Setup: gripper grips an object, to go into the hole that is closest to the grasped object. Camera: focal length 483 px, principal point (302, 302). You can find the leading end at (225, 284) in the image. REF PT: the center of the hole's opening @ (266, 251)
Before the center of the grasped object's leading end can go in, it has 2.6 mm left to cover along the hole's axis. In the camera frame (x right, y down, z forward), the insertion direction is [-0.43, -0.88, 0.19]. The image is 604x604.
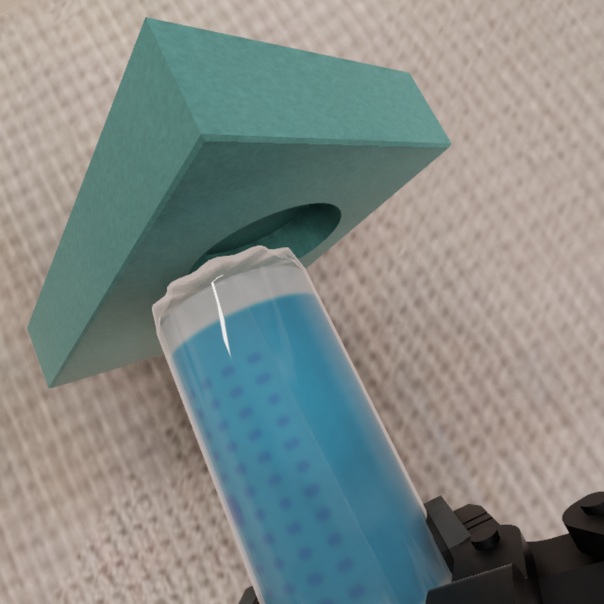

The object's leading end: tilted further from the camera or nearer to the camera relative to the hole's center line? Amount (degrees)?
further, 4.9°
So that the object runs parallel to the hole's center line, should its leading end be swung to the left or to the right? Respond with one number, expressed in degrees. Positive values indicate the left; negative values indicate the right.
0.6
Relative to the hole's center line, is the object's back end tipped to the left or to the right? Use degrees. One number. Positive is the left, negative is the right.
0.6
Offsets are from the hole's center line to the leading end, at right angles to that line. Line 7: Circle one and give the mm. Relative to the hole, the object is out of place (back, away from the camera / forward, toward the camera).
Back, away from the camera, 4.9 mm
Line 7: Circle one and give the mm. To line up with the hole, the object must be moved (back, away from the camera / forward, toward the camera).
Forward, toward the camera, 4.9 mm
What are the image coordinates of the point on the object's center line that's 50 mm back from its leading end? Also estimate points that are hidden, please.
(297, 448)
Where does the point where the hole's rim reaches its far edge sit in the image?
(272, 273)
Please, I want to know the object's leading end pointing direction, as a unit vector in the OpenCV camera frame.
[-0.42, -0.87, 0.27]
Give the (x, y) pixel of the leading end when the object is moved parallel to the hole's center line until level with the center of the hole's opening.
(222, 277)
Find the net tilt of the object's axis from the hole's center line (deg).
4.9°
